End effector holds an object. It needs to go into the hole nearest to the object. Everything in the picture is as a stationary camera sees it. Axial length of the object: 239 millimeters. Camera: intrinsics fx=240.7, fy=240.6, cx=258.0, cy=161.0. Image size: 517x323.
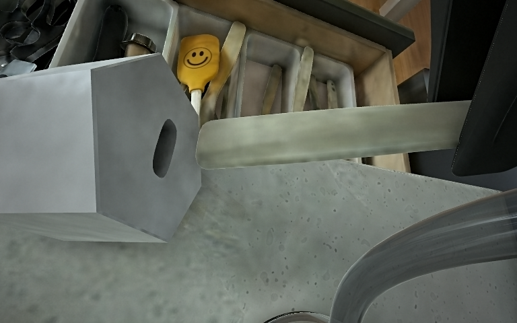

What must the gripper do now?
It's lined up and straight, so guide it straight in.
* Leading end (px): [200, 144]
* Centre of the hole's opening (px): [165, 147]
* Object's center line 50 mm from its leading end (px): [362, 130]
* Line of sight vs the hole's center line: 59°
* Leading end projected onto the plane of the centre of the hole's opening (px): [166, 146]
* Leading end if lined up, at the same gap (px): [199, 145]
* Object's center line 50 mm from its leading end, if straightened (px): [362, 134]
